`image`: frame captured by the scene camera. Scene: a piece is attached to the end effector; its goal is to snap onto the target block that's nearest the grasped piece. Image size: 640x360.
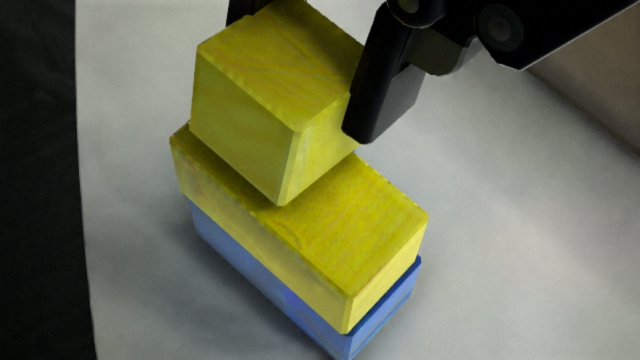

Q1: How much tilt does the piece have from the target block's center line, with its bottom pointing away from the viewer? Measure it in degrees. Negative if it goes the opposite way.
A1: -11

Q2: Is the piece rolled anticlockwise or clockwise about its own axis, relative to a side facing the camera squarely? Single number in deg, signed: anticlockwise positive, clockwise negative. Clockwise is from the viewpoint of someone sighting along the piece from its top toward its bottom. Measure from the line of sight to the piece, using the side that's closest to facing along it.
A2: -34

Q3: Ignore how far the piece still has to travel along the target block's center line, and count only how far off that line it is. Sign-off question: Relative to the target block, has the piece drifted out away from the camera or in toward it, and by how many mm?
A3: Out away from the camera, 8 mm

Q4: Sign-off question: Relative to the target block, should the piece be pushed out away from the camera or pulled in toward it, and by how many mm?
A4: In toward the camera, 8 mm

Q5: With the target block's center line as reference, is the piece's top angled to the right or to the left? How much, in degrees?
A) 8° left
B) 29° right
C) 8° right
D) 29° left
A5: C

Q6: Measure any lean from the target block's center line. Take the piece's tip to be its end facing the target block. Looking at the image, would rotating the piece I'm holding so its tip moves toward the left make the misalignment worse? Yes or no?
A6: Yes

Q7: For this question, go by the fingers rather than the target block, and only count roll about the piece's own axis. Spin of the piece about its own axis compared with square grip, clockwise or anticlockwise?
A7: clockwise
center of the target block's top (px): (297, 176)
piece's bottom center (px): (276, 136)
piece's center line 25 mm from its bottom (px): (292, 62)
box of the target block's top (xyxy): [164, 64, 433, 301]
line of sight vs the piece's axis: 40°
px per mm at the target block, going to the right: 4.2
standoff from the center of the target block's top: 6 mm
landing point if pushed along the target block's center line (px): (276, 147)
